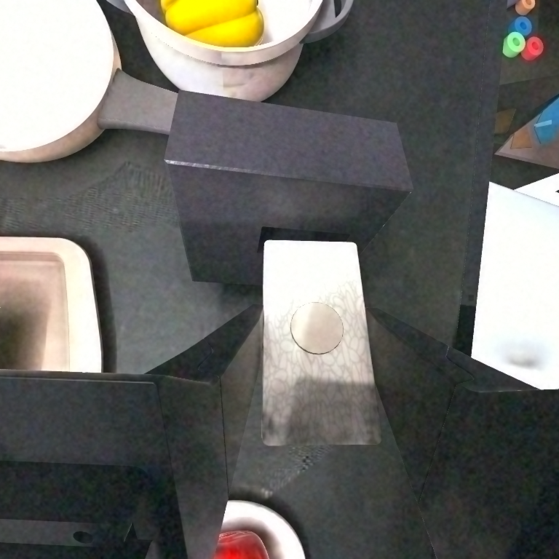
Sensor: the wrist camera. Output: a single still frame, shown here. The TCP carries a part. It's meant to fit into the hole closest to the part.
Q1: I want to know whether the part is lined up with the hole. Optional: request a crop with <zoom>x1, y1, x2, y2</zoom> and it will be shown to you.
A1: <zoom>180, 190, 490, 500</zoom>
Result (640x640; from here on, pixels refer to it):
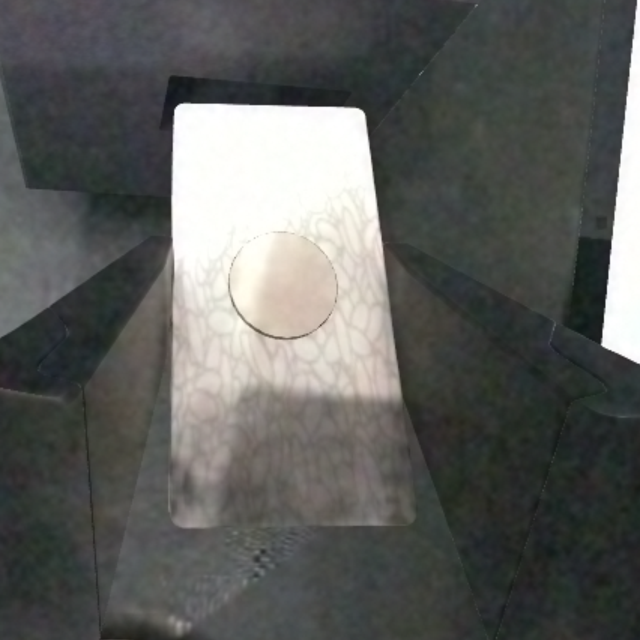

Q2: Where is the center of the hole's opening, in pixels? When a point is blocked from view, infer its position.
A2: [251, 111]

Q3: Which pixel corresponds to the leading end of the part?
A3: [262, 130]

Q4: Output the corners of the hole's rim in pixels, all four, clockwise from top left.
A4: [169, 75], [352, 91], [318, 142], [159, 130]

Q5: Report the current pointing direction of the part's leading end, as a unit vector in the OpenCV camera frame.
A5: [-0.01, -0.91, 0.42]

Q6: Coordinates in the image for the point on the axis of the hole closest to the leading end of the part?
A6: [252, 140]

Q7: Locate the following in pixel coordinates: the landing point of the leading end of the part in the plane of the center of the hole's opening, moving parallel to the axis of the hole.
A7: [261, 101]

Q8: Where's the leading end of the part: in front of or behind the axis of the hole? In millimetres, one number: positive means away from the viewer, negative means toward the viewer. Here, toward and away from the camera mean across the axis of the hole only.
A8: -3.7

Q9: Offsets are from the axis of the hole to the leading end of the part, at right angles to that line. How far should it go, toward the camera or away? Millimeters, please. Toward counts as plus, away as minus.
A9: -3.7 mm

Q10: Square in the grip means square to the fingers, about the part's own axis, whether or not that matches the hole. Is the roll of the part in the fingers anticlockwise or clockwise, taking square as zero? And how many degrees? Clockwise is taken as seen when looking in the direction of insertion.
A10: 4 degrees clockwise

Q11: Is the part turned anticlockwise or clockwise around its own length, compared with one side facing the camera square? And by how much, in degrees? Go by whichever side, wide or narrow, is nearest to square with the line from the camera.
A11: 10 degrees clockwise

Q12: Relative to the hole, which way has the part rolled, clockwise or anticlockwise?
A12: anticlockwise

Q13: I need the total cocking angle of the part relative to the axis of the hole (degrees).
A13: 0
